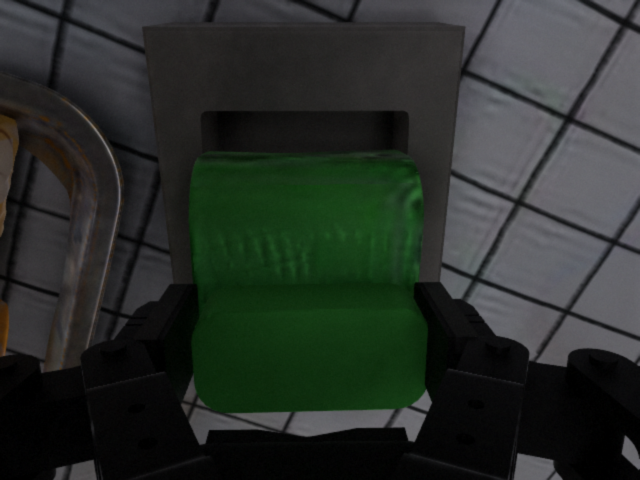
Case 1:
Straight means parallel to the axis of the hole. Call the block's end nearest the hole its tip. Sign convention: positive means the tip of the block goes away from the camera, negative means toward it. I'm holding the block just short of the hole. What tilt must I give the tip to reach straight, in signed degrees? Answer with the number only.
-8

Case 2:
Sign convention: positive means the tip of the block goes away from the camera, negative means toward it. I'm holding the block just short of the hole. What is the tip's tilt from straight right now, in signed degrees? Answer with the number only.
8

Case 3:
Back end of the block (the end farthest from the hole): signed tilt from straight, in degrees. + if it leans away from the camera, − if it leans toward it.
-8°

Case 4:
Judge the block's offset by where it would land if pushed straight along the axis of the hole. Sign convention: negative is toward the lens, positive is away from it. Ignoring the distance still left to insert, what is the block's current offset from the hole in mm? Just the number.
10
